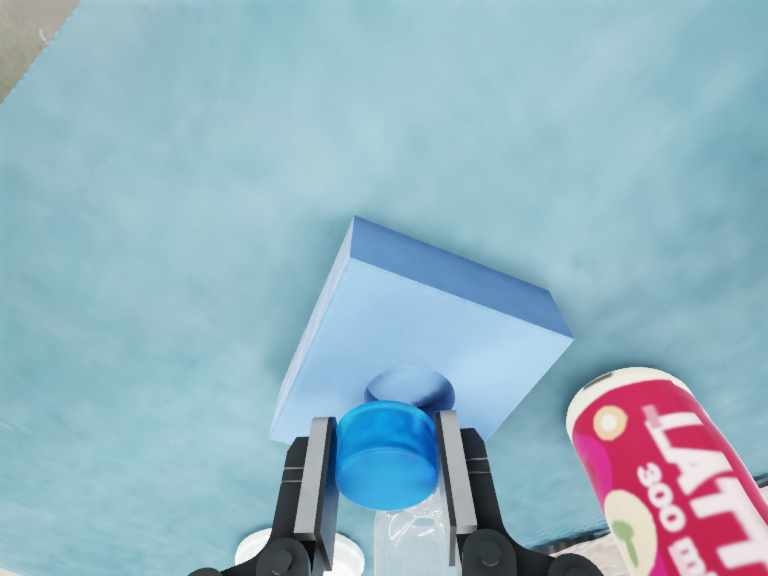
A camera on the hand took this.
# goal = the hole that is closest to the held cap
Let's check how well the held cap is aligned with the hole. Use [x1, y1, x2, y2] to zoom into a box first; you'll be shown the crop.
[290, 260, 510, 480]
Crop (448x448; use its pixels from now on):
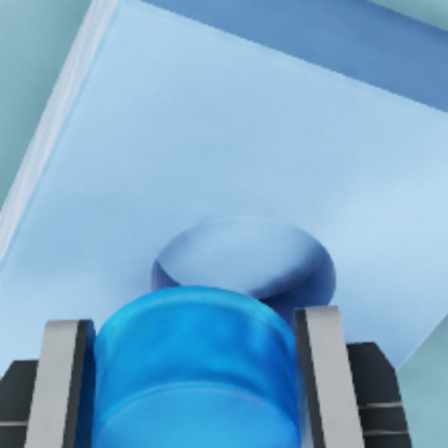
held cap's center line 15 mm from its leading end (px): [197, 438]
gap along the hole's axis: 20.8 mm
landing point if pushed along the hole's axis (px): [194, 257]
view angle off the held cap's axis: 50.8°
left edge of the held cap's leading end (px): [92, 358]
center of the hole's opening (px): [243, 283]
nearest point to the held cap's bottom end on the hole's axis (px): [249, 380]
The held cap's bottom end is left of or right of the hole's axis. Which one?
left
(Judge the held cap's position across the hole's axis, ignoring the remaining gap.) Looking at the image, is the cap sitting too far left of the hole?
Yes
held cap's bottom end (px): [195, 354]
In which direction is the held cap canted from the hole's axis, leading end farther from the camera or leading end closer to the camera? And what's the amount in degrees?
farther, 1.2°
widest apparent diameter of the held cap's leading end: 205 px
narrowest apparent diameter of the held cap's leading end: 136 px
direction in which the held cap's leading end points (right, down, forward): [-0.01, -0.54, 0.84]
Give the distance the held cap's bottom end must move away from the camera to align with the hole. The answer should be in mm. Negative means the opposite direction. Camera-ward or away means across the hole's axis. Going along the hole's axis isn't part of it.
+7.0
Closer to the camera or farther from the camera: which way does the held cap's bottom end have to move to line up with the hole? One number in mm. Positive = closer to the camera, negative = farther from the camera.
-7.0
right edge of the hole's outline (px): [337, 280]
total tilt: 1.4°
